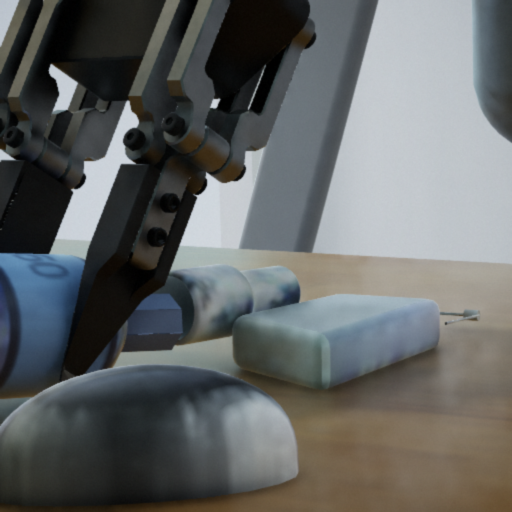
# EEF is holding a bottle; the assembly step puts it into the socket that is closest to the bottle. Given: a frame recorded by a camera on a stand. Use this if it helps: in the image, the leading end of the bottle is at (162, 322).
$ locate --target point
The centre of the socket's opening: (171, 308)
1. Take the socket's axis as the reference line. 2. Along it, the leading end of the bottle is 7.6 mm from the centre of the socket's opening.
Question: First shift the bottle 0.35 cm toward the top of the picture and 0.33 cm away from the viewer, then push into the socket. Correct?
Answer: Not yet. Swing the bottle's tail end 6 deg toward the bottom of the picture, pivoting on its leading end. Then make that move, and push it straight in.
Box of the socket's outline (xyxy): [149, 276, 194, 340]
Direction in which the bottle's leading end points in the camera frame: [0.67, 0.01, 0.74]
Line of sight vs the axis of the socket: 46 deg
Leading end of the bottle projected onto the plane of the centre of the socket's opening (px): (180, 319)
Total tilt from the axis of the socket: 6 deg
